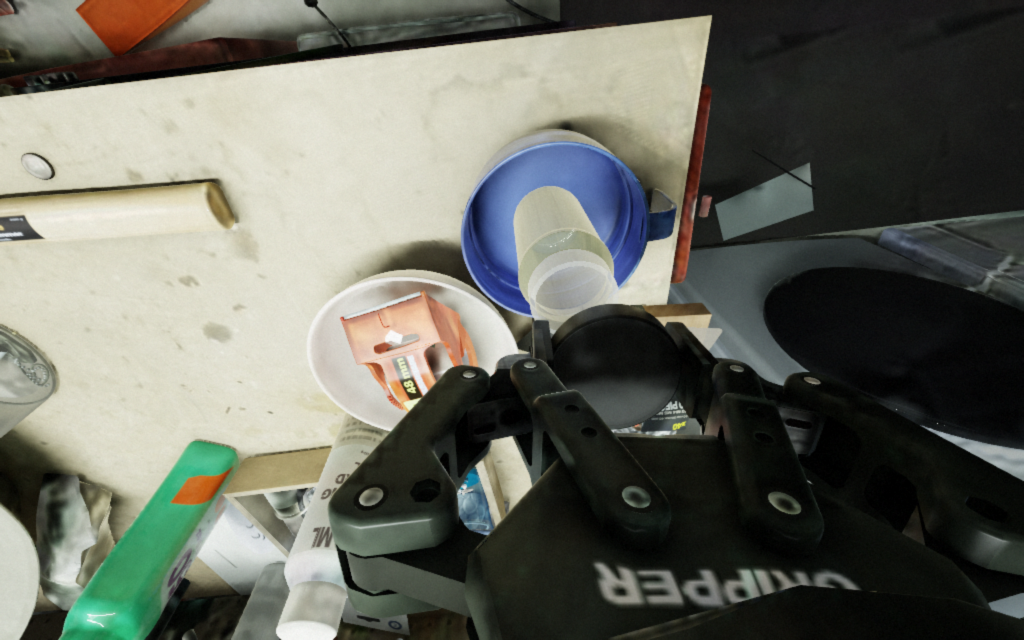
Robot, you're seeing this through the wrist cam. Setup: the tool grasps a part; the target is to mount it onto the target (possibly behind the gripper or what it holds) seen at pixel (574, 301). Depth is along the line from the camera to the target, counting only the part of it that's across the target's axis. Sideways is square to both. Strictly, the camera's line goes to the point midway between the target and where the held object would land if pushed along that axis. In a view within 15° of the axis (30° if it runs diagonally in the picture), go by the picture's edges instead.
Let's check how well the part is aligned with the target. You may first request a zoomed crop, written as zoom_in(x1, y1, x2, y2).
zoom_in(500, 240, 730, 470)
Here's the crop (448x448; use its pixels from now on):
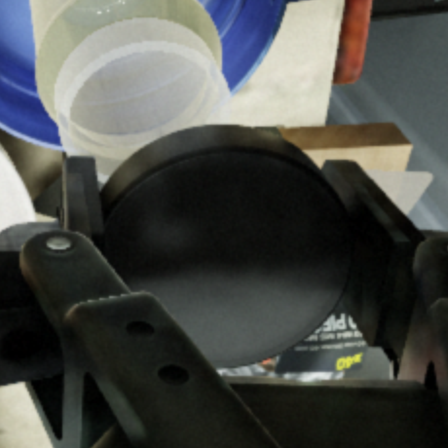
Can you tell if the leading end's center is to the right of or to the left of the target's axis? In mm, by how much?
Right, 5 mm
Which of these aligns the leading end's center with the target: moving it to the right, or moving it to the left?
Left
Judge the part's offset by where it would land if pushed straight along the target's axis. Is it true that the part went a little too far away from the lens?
Yes
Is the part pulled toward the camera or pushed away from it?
pushed
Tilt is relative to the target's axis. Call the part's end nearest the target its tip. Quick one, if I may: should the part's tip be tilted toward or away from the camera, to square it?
Toward
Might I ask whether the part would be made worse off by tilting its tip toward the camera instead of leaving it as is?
No
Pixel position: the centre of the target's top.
[144, 119]
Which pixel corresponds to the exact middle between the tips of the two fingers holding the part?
[199, 192]
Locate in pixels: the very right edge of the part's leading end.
[334, 199]
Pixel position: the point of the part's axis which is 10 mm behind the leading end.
[220, 264]
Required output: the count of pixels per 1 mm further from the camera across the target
3.6
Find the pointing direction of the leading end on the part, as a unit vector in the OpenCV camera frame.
[0.05, -0.41, 0.91]
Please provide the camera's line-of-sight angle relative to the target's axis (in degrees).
33.9°
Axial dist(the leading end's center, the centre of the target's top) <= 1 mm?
No
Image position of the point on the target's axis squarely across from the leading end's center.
[174, 208]
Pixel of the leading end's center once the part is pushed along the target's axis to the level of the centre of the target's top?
[176, 145]
